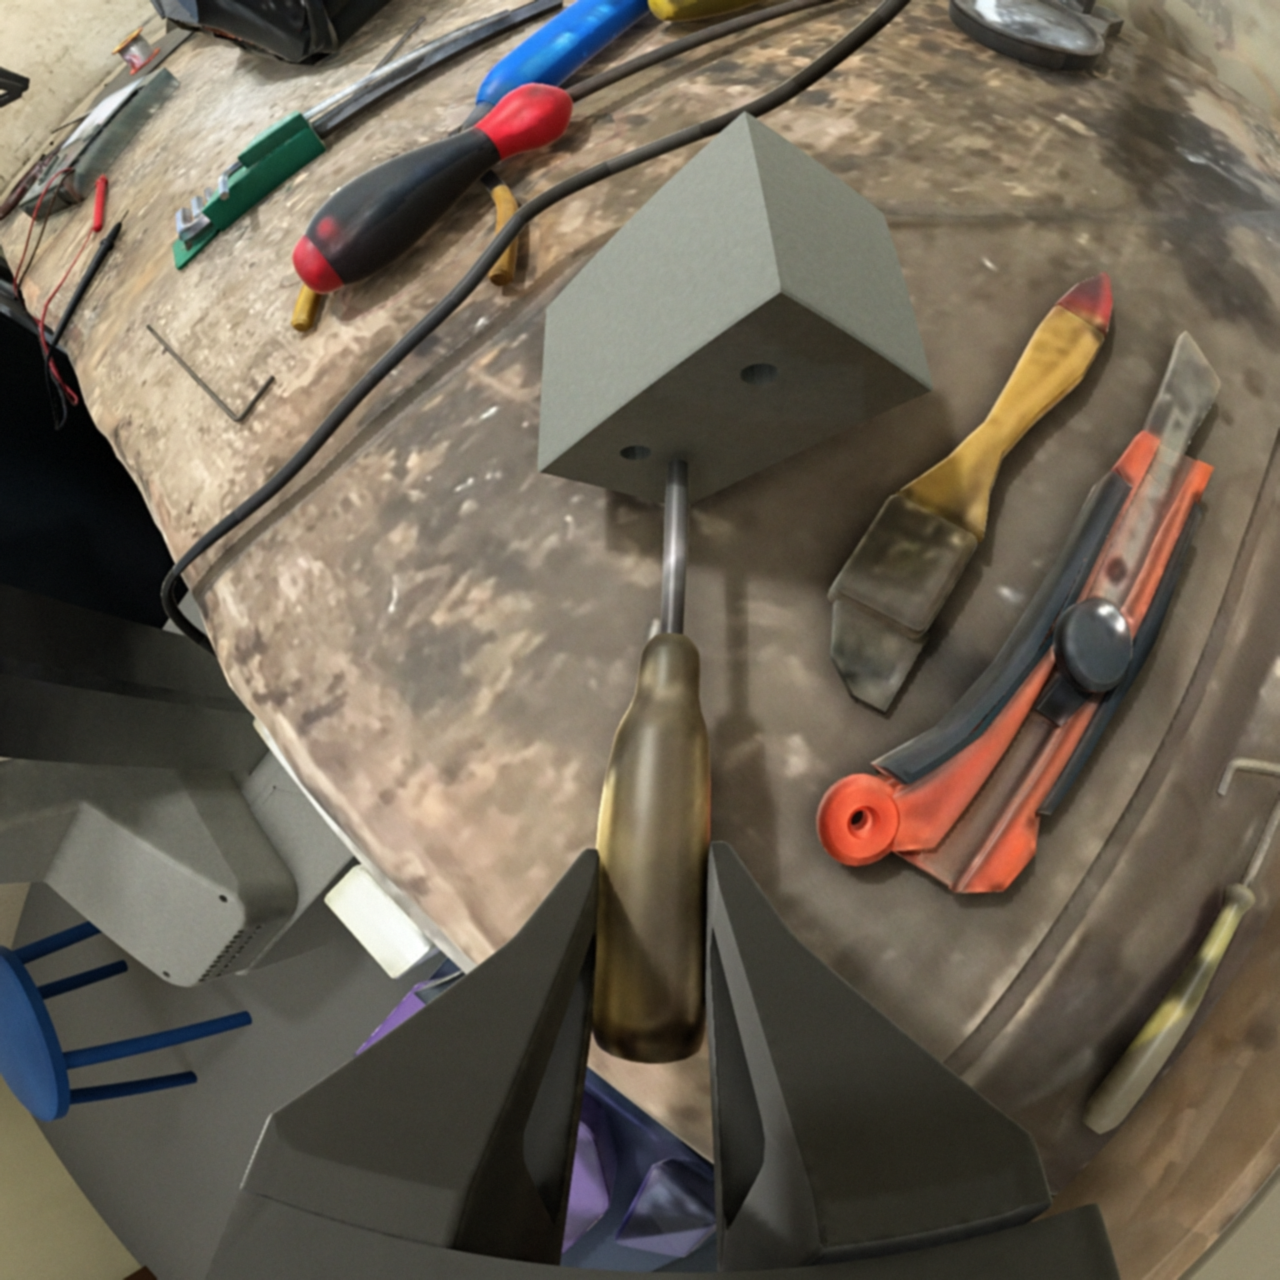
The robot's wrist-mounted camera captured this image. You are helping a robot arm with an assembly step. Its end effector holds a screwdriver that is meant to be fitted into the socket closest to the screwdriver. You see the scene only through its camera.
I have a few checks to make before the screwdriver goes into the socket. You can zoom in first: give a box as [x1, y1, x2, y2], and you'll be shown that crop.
[580, 410, 790, 620]
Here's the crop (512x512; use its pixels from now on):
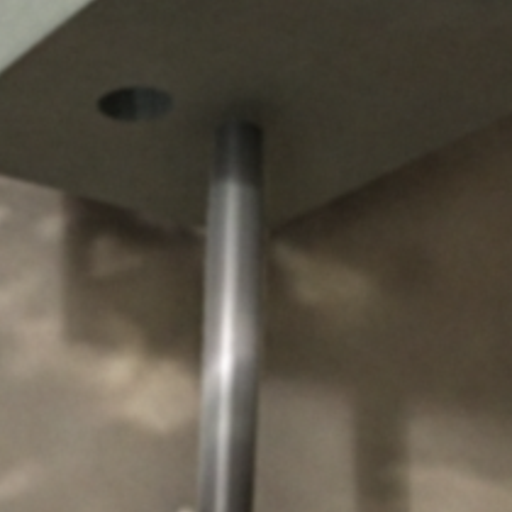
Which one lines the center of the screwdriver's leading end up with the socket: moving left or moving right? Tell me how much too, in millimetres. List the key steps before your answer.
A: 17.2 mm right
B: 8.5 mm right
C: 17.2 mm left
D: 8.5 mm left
Leading end at x=239, y=125, socket at x=136, y=104
Gap along the axis ≈ 0.8 mm
Pushed straight in, it lands at x=238, y=117
Its miss has a component of 102.4 px right
Scale that way ≈ 12.04 px/mm
Offset = 102.4 / 12.04 = 8.5 mm
=> D
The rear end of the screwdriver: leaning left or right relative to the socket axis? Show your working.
Leading end at x=239, y=125
30 mm back along its center line: x=231, y=461
If it were straight, that would be at x=252, y=472
The difference has a component of 21.5 px left
At about 12.92 px/mm, that's 21.5 / 12.92 = 1.7 mm
Its rear end leans asin(1.7 / 30) = 3° that way, so its leading end points right
=> Left
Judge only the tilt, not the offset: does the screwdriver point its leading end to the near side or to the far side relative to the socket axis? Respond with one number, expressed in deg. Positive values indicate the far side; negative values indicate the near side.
6
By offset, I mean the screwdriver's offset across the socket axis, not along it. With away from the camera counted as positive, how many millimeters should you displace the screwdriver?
-2.9 mm
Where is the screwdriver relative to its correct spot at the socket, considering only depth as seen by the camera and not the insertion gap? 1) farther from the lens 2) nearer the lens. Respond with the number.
1
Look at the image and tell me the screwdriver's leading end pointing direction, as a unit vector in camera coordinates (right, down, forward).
[0.04, -0.96, 0.28]
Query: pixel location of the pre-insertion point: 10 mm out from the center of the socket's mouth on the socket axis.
x=138, y=214
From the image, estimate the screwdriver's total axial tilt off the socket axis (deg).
6 degrees
